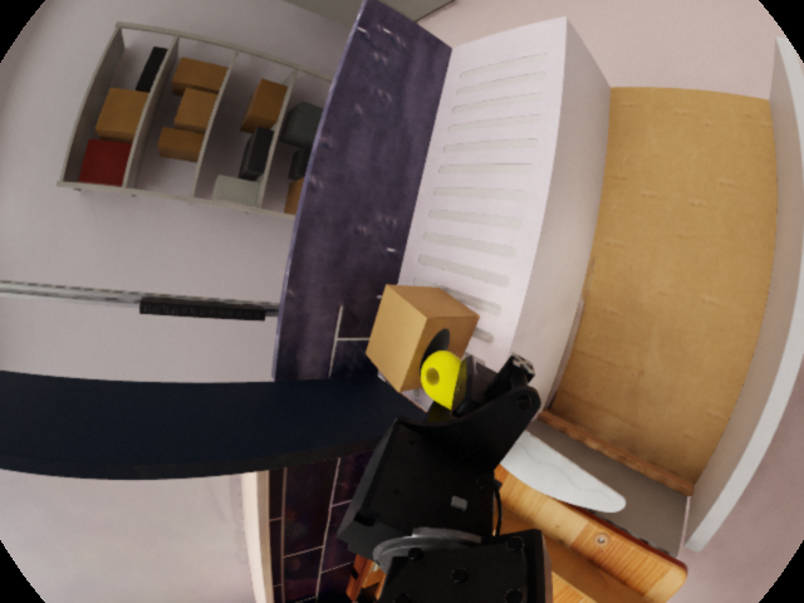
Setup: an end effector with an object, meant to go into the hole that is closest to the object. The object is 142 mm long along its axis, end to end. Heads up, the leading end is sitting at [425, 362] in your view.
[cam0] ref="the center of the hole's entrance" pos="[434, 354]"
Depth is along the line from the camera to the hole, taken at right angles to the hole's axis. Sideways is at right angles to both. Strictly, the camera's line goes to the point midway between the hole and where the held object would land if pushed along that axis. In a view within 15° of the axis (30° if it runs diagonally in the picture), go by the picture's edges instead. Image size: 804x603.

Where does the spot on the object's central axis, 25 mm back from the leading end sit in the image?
[455, 388]

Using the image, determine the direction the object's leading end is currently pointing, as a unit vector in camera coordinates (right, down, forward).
[-0.66, -0.50, 0.56]

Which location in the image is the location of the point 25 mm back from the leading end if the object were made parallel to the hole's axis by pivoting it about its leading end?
[452, 387]

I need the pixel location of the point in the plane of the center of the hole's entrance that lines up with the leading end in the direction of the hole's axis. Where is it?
[422, 359]

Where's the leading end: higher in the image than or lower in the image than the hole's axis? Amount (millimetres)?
7.4 mm lower

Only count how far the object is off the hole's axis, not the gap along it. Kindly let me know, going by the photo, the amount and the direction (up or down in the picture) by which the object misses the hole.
Down, 7.4 mm

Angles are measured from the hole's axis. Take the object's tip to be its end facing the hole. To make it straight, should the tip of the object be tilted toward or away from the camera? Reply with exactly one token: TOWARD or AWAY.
AWAY

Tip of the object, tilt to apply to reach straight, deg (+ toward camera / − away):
-10.1°

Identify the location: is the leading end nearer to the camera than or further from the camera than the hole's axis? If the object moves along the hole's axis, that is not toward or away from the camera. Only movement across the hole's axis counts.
nearer

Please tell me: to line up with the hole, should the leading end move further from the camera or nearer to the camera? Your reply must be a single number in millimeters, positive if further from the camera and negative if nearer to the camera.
+6.4
